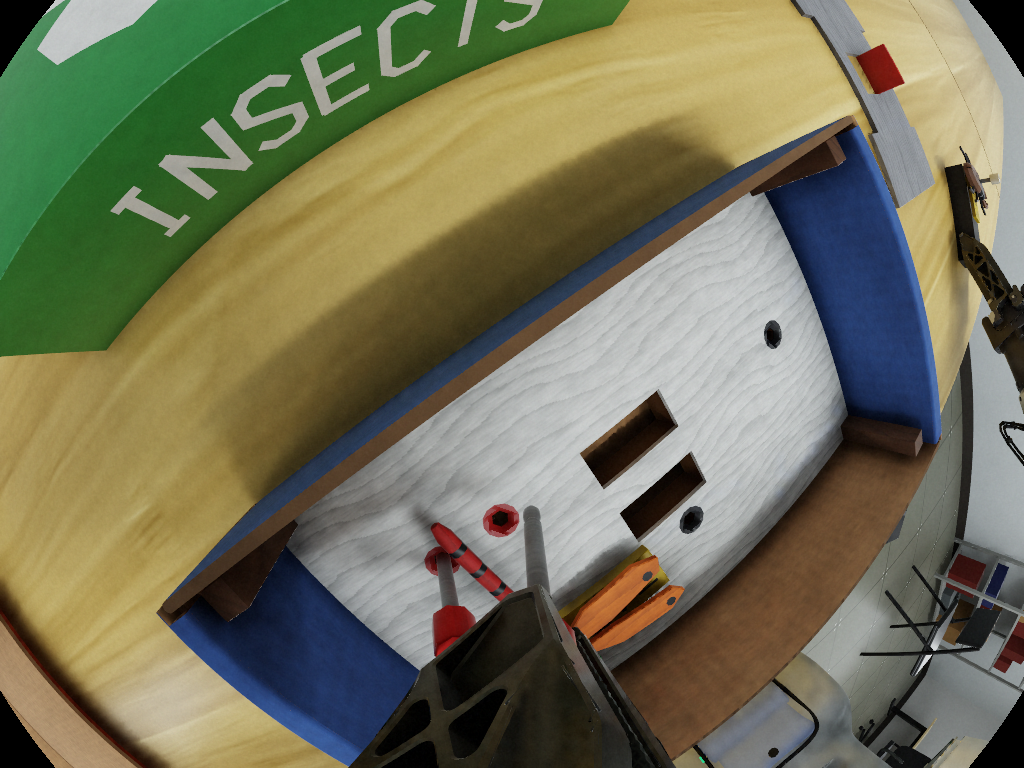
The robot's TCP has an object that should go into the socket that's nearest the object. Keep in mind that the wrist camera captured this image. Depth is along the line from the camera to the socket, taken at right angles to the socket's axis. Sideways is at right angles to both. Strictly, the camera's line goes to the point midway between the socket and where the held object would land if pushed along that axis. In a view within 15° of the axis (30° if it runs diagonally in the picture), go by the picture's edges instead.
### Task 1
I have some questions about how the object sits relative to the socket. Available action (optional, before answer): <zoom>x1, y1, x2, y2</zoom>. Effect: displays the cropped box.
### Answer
<zoom>440, 430, 650, 640</zoom>
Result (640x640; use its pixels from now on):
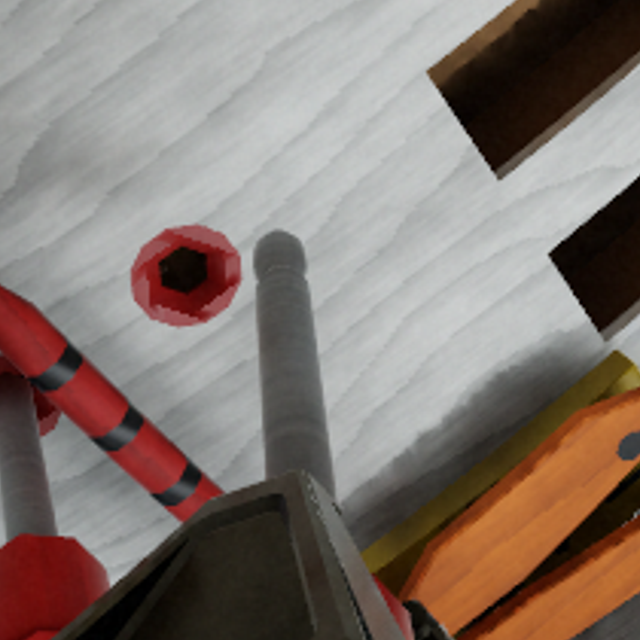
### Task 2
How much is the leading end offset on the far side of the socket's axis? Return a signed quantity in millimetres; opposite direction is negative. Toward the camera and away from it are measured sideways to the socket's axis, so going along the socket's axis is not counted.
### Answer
-5.8
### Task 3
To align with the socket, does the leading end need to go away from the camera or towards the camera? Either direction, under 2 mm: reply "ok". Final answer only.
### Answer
Away
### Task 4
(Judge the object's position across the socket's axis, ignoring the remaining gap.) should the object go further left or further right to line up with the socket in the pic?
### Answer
further left
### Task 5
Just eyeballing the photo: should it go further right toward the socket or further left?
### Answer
It should go further left.
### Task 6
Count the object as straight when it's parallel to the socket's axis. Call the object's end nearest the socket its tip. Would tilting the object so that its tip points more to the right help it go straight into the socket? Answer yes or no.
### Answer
no
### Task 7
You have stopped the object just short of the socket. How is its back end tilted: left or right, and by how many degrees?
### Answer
Left, 14°
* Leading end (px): (277, 236)
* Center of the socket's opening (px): (186, 276)
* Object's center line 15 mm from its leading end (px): (287, 347)
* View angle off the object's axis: 31°
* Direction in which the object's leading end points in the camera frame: [-0.01, -0.23, 0.97]
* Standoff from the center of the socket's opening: 13.2 mm
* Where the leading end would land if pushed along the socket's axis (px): (237, 180)
